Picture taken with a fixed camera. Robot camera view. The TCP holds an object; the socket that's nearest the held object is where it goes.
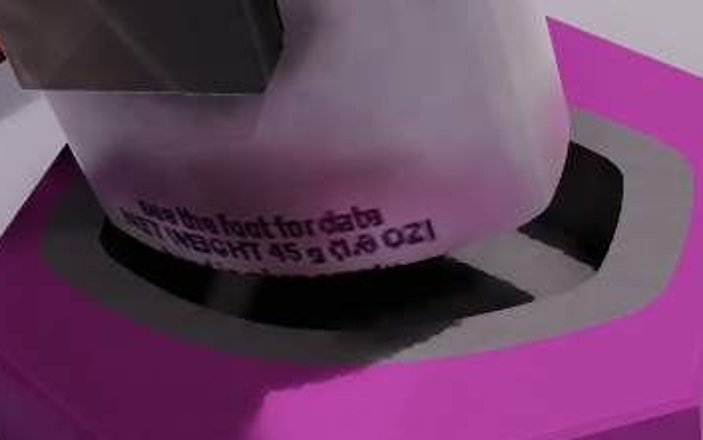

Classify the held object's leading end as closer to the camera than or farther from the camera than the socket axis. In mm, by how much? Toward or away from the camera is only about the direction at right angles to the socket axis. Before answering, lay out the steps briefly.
Bottom at (329, 163), socket at (354, 205)
Gap along the axis ≈ 6.6 mm
Pushed straight in, it lands at (340, 216)
Its miss has a component of 7.1 px closer to the camera
Scale that way ≈ 6.17 px/mm
Offset = 7.1 / 6.17 = 1.2 mm
So: closer, 1.2 mm

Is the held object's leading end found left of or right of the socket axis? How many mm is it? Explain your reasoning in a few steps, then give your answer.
Bottom at (329, 163), socket at (354, 205)
Gap along the axis ≈ 6.6 mm
Pushed straight in, it lands at (340, 216)
Its miss has a component of 15.8 px left
Scale that way ≈ 10.07 px/mm
Offset = 15.8 / 10.07 = 1.6 mm
So: left, 1.6 mm
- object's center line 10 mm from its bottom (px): (299, 87)
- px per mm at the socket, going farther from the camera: 6.1
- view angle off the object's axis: 49 degrees
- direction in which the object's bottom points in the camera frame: [0.31, 0.68, 0.66]
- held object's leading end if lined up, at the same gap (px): (343, 153)
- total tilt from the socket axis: 9 degrees
